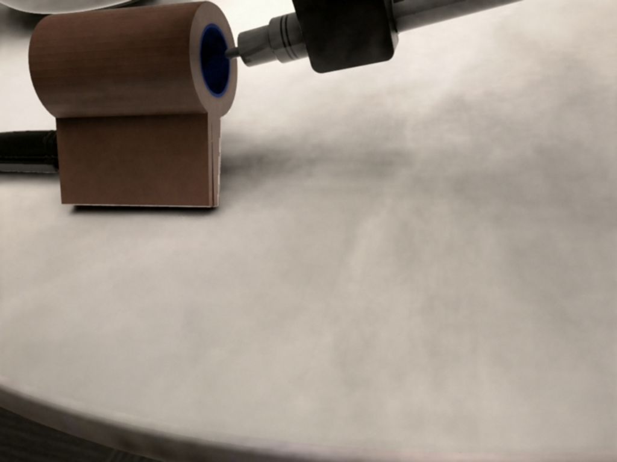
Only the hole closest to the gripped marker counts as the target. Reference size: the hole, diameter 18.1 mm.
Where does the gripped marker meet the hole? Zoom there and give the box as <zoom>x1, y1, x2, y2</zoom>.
<zoom>150, 0, 330, 180</zoom>
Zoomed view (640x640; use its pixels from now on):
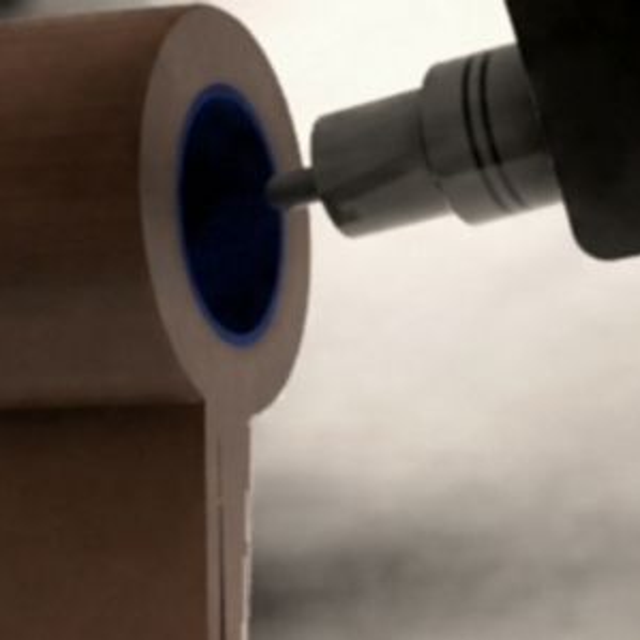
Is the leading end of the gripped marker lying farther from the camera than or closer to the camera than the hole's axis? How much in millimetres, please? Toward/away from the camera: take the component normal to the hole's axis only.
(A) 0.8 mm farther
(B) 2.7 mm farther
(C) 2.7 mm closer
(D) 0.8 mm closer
B
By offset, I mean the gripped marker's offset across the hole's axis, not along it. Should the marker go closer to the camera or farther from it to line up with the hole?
Closer
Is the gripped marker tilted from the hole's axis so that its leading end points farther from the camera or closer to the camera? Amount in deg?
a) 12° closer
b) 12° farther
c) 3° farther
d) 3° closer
c
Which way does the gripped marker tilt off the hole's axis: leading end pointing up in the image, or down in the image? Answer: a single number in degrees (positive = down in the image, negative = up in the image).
10
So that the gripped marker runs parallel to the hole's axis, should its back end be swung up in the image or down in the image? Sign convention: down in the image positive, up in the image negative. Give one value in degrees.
10
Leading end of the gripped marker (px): (267, 197)
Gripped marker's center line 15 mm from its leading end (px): (436, 151)
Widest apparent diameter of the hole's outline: 240 px
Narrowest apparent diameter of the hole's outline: 97 px
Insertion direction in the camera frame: [-0.96, -0.03, 0.29]
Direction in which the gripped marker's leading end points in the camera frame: [-0.91, 0.13, 0.39]
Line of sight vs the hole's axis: 65°
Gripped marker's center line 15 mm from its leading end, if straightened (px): (446, 186)
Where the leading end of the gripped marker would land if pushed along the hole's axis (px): (245, 198)
